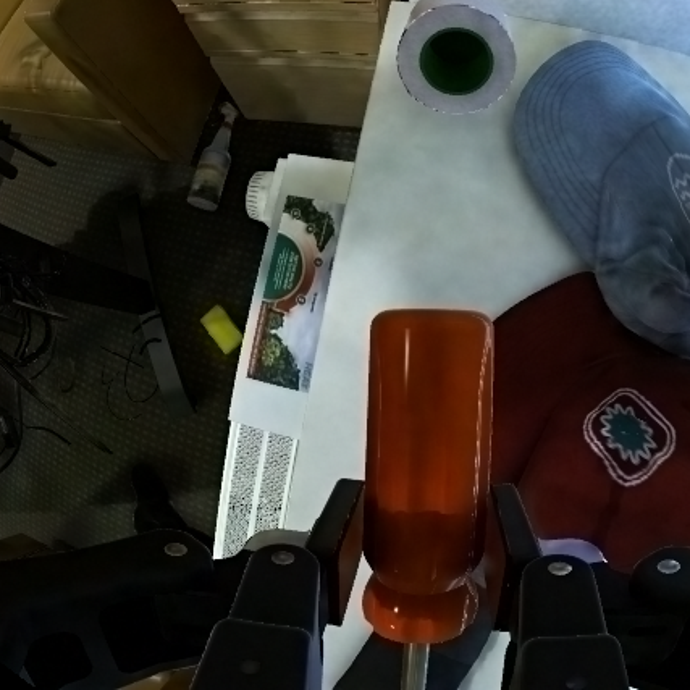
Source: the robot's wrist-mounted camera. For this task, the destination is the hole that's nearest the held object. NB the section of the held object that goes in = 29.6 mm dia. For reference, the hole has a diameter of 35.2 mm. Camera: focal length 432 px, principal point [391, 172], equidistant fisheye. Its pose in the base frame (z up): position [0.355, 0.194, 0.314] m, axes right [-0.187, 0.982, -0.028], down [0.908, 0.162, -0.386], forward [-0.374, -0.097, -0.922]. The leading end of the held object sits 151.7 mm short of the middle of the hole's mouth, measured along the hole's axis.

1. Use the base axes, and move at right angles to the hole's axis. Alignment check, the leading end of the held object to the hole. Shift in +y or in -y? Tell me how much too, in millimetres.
+y, 2.0 mm
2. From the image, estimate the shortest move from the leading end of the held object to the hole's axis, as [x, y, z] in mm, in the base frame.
[0.2, 2.0, -0.6]
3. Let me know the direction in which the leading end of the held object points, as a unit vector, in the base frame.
[-0.99, -0.16, 0.03]
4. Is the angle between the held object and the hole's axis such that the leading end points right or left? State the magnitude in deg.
Left, 5°
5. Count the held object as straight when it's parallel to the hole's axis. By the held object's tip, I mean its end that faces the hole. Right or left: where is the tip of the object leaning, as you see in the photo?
left
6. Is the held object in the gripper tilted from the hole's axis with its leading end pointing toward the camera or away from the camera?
Toward
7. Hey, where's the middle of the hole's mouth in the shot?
[456, 62]
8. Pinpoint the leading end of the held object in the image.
[432, 310]
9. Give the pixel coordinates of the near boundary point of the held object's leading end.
[435, 307]
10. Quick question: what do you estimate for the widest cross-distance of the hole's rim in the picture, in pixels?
67 px
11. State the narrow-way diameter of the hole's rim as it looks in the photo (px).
61 px
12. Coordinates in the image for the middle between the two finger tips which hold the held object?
[426, 511]
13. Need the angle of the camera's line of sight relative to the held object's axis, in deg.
87°
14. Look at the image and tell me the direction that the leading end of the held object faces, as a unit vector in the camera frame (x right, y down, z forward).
[0.03, -0.93, 0.36]
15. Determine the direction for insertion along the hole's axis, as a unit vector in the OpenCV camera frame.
[0.15, -0.60, 0.78]
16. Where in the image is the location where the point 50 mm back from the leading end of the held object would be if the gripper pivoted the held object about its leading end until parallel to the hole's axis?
[405, 520]
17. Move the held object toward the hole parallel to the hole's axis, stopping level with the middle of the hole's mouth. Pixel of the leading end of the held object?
[452, 60]
